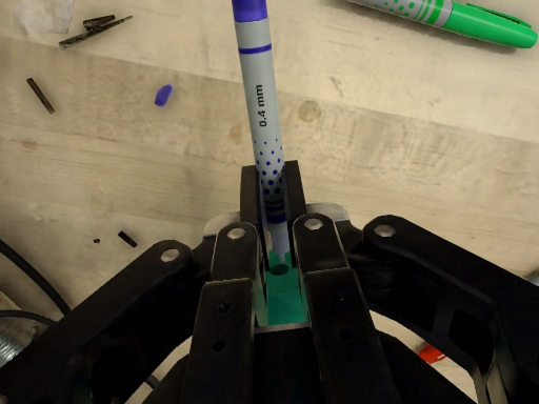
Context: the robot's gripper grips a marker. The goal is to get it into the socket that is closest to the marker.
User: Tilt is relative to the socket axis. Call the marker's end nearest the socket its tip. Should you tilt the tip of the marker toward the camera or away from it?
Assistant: toward

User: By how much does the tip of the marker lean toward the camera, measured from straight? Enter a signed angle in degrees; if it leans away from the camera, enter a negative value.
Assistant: -8°

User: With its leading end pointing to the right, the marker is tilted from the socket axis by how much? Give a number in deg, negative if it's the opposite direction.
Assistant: 1

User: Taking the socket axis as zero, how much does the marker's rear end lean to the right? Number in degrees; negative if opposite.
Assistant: -1
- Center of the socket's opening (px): (279, 269)
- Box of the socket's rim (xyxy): [269, 263, 289, 275]
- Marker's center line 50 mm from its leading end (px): (270, 162)
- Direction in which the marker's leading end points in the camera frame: [0.11, 0.83, 0.54]
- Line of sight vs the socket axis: 55°
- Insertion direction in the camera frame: [0.10, 0.90, 0.42]
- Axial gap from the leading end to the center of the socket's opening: 3.7 mm
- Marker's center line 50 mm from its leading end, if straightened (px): (271, 155)
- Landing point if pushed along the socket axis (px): (283, 269)
